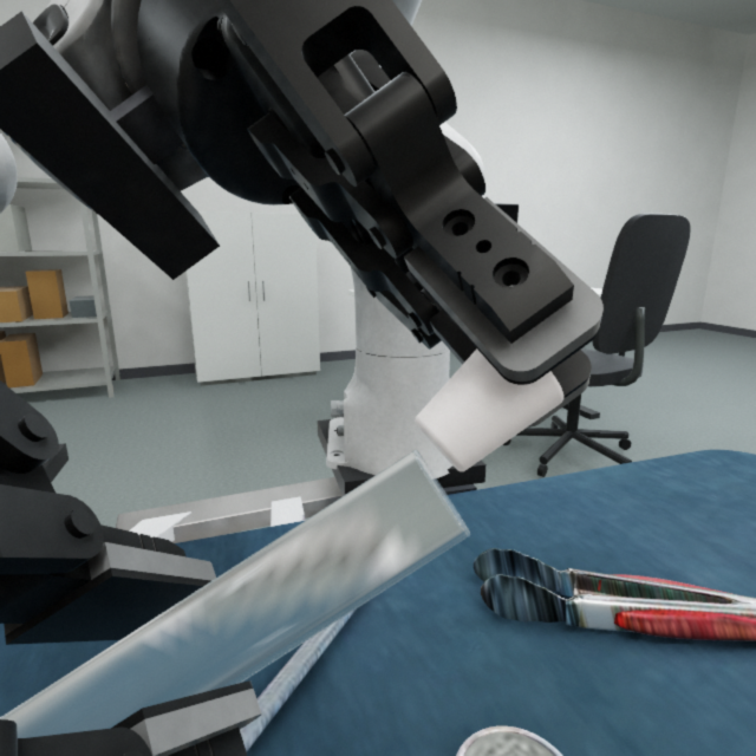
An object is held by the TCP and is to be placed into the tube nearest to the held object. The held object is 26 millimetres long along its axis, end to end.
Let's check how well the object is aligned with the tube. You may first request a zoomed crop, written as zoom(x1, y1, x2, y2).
zoom(310, 340, 530, 560)
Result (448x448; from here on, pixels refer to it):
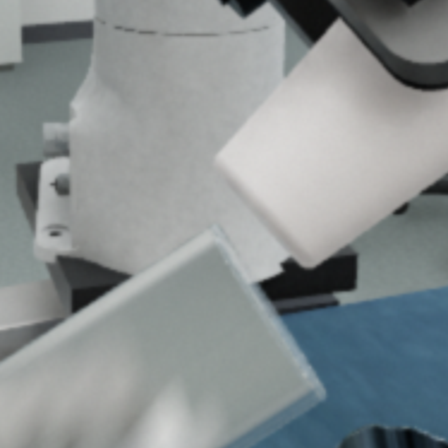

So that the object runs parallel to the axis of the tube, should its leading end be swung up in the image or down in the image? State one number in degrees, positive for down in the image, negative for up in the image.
-9

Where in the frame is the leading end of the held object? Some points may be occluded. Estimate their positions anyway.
(258, 216)

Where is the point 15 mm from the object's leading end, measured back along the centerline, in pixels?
(364, 121)

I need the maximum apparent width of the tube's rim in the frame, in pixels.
182

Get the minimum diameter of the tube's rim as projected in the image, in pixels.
4

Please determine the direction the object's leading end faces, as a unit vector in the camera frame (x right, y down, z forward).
[-0.75, 0.66, -0.05]

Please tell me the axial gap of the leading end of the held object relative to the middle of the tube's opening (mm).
4.0

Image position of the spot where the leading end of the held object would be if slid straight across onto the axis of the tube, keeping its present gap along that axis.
(303, 286)

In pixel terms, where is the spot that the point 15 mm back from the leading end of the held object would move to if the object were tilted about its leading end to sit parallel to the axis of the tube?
(379, 138)

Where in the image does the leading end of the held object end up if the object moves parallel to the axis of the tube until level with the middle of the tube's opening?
(226, 237)
